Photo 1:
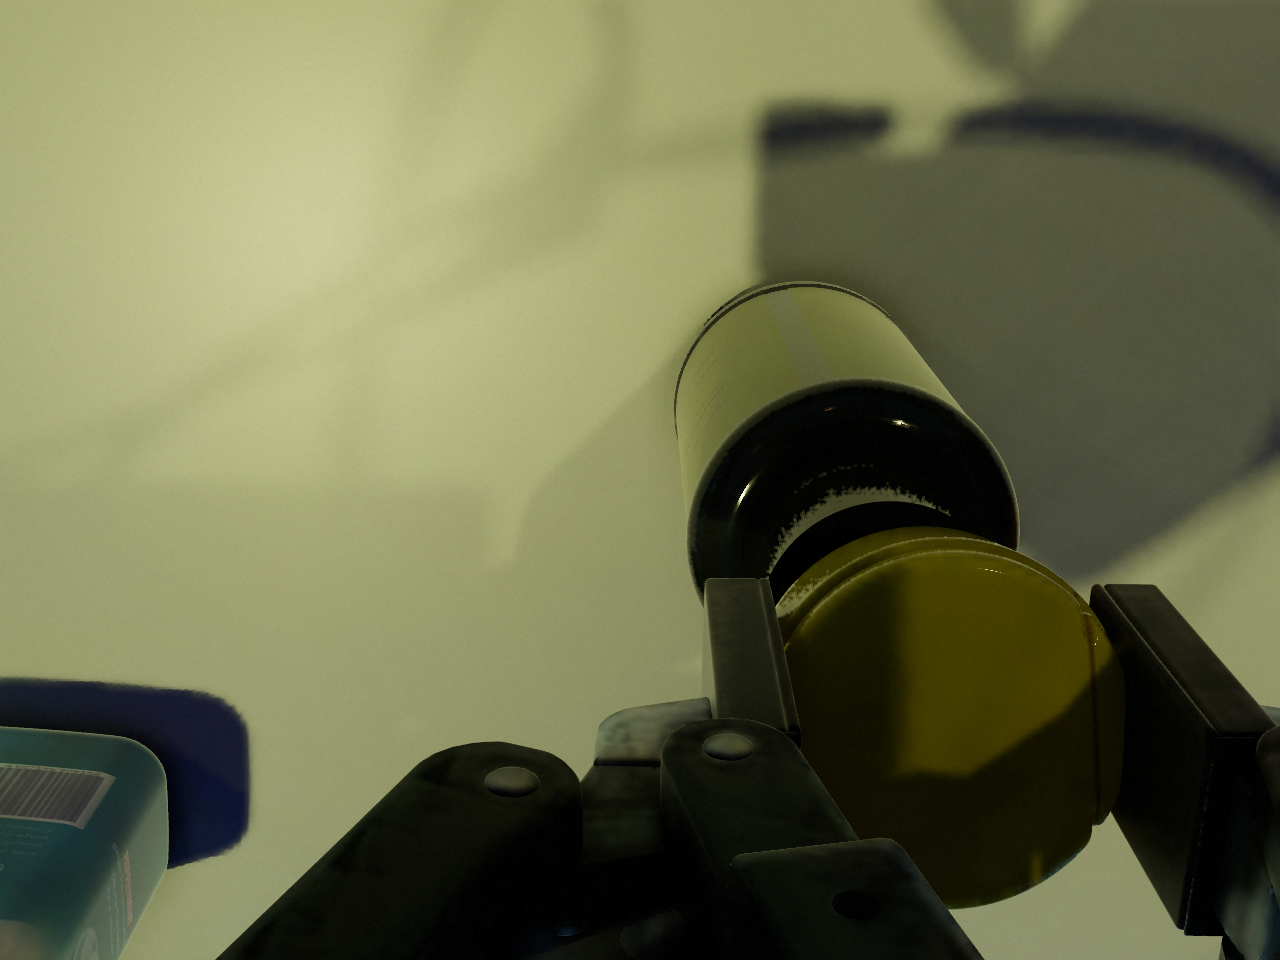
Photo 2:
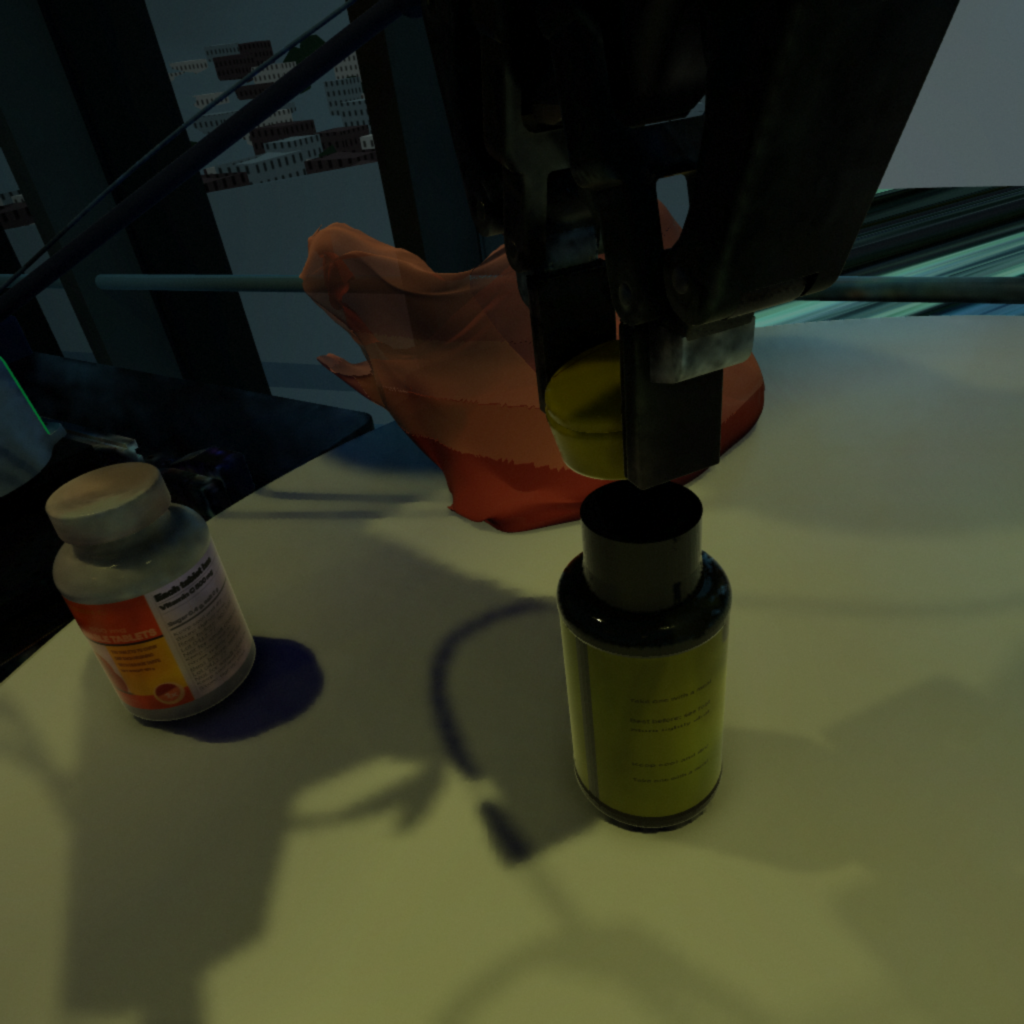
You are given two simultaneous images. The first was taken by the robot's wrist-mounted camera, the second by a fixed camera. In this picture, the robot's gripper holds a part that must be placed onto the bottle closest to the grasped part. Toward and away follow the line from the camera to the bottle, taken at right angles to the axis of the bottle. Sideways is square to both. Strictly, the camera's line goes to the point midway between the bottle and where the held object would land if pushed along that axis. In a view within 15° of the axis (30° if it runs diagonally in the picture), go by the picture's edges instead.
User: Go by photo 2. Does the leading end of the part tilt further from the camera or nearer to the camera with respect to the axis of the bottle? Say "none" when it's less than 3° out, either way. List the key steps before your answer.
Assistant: Leading end at (636, 431)
10 mm back along its center line: (627, 397)
If it were straight, that would be at (635, 394)
The difference has a component of 1.7 px nearer to the camera
At about 1.7 px/mm, that's 1.7 / 1.7 = 1.0 mm
Its rear end leans asin(1.0 / 10) = 6° that way, so its leading end points further from the camera
Answer: Further
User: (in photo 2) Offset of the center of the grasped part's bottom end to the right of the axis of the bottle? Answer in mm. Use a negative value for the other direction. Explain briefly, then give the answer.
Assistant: Leading end at (636, 431), bottle at (640, 508)
Gap along the axis ≈ 23.2 mm
Pushed straight on, it lands at (638, 508)
Its miss has a component of 2.1 px to the left
Scale that way ≈ 3.77 px/mm
Offset = 2.1 / 3.77 = 0.6 mm
Answer: -0.6
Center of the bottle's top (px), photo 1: (882, 616)
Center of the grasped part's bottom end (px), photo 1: (918, 694)
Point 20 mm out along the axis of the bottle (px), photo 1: (909, 685)
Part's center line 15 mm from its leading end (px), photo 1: (947, 731)
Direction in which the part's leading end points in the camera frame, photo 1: [-0.02, -0.11, 0.99]
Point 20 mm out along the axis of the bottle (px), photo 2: (638, 442)
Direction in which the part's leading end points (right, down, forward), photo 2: [0.30, 0.76, 0.58]
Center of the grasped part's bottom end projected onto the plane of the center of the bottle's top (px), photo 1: (885, 613)
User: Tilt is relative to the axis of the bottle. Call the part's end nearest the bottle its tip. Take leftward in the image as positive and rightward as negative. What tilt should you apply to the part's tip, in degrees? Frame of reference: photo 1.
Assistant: -5°
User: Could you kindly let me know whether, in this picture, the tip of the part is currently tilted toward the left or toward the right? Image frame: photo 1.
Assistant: The tip is tilted toward the left.
